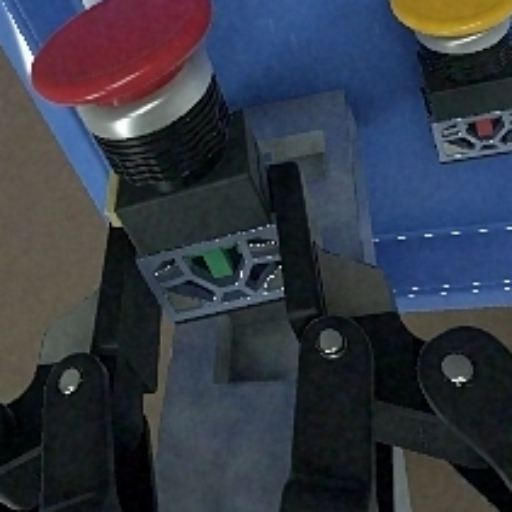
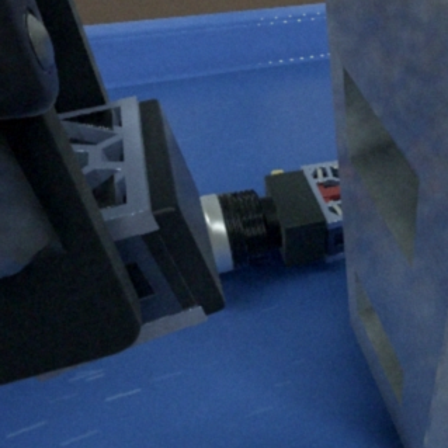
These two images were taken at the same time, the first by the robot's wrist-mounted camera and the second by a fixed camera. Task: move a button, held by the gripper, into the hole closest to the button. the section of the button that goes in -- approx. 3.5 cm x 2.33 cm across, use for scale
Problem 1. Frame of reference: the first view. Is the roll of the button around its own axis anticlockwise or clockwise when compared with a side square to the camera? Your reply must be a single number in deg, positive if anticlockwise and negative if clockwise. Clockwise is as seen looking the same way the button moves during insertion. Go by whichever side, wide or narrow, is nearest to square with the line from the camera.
-18.9

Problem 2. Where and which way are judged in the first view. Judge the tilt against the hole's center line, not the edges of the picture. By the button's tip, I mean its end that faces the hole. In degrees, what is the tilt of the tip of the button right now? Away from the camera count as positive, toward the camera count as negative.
-2.8°

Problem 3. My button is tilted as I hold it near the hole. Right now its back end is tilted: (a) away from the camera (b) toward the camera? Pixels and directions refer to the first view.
a

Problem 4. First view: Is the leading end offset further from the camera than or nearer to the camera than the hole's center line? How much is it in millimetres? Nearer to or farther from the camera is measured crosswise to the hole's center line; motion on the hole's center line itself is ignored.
3 mm nearer

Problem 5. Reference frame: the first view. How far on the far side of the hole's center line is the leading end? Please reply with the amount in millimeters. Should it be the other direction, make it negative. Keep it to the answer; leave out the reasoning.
-3

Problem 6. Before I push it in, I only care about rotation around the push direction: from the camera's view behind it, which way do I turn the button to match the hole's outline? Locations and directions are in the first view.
Clockwise

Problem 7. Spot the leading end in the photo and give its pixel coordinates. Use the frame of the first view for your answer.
(240, 274)

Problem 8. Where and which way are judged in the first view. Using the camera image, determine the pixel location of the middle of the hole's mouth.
(275, 336)

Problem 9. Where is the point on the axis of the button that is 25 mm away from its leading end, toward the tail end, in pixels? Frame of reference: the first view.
(205, 205)

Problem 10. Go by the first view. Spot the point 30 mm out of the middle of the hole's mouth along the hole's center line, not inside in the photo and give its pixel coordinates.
(240, 273)

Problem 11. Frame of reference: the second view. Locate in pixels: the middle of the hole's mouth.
(376, 165)

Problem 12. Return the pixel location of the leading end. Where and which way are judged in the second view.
(190, 197)

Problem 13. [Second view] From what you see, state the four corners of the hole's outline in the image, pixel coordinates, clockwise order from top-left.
(342, 65), (419, 178), (412, 269), (348, 156)

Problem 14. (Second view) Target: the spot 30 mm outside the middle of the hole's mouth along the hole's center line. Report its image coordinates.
(215, 207)

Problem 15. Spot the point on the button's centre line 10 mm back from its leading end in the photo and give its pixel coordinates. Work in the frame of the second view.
(125, 216)

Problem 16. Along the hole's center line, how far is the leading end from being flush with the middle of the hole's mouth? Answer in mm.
33 mm

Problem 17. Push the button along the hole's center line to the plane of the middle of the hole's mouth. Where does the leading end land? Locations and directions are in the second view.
(374, 152)

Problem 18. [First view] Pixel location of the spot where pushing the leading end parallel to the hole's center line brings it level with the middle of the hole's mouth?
(279, 345)
